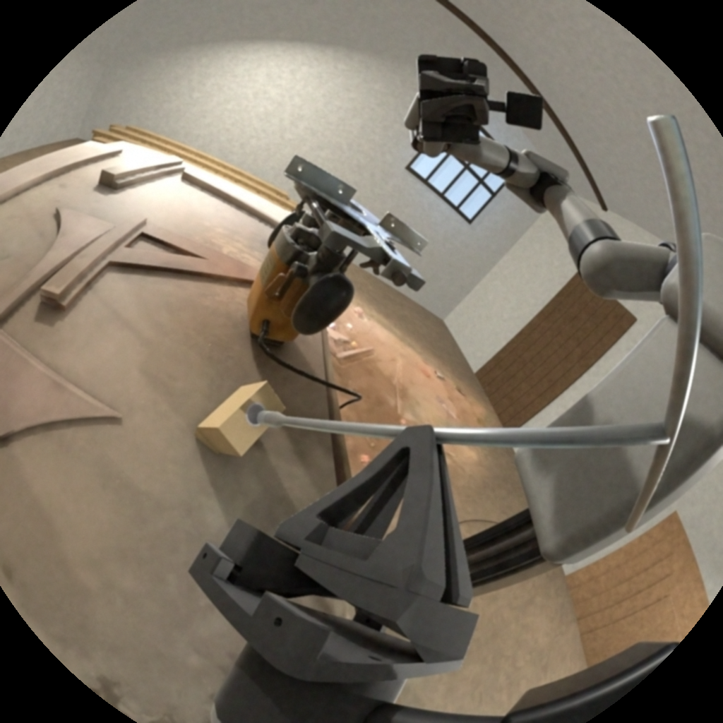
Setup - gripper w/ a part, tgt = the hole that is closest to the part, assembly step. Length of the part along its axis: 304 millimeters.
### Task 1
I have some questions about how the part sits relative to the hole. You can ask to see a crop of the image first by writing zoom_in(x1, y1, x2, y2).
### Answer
zoom_in(220, 370, 320, 470)
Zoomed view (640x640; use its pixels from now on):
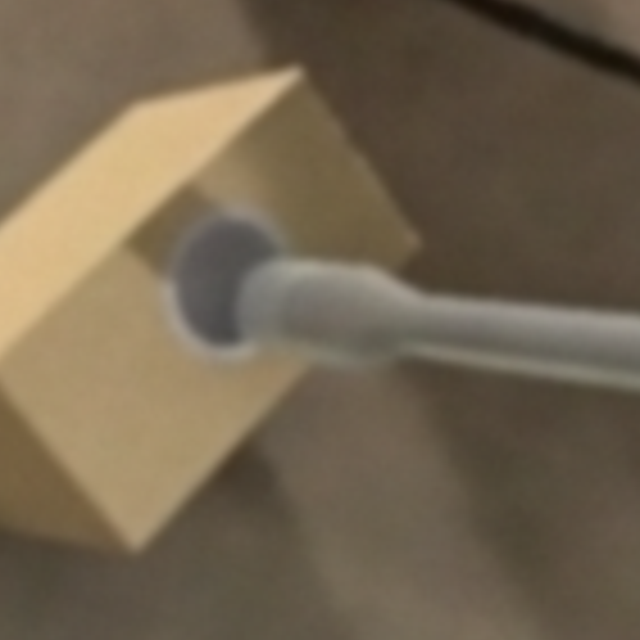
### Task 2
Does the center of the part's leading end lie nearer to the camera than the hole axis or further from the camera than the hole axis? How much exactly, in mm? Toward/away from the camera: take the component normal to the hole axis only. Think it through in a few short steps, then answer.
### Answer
Leading end at (274,305), hole at (230,282)
Gap along the axis ≈ 2.3 mm
Pushed straight in, it lands at (267,305)
Its miss has a component of 34.9 px further from the camera
Scale that way ≈ 5.4 px/mm
Offset = 34.9 / 5.4 = 6.5 mm
So: 6.5 mm further
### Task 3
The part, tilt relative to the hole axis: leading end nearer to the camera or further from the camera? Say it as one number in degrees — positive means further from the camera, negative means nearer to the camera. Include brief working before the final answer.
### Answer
If it were straight, the part would be seen about 32° from end-on
It's seen about 24° from end-on
Its rear end leans 32 - 24 = 8° nearer to the camera, so its leading end points further from the camera
So: 8
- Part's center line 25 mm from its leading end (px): (344,311)
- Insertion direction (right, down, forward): [-0.78, 0.17, 0.60]
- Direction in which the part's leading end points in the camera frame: [-0.68, 0.13, 0.72]
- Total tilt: 9 degrees
